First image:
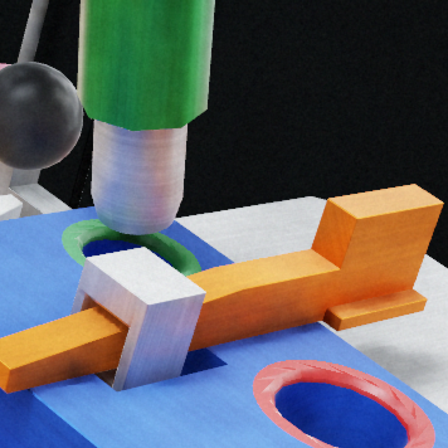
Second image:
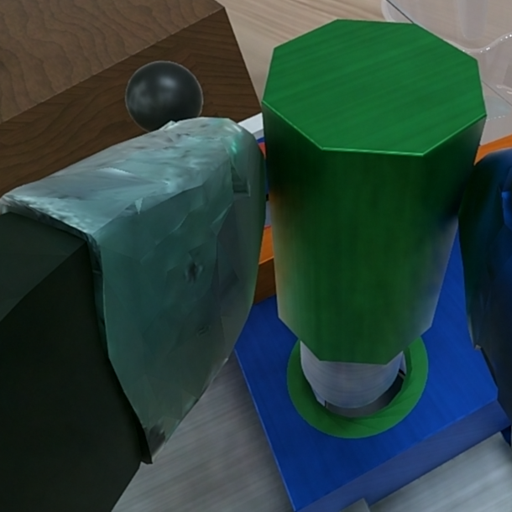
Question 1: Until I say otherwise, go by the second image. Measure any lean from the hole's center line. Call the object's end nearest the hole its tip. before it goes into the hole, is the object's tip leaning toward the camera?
no
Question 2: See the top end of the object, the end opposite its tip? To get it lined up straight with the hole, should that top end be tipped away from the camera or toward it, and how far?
Away from the camera, 4 degrees.
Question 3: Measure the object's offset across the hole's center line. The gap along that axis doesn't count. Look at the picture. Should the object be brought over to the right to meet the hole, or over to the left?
right
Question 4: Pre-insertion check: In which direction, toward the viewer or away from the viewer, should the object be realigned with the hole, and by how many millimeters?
Away from the viewer, 3.4 mm
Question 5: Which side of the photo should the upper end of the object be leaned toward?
The left.
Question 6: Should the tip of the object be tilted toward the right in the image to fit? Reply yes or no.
yes
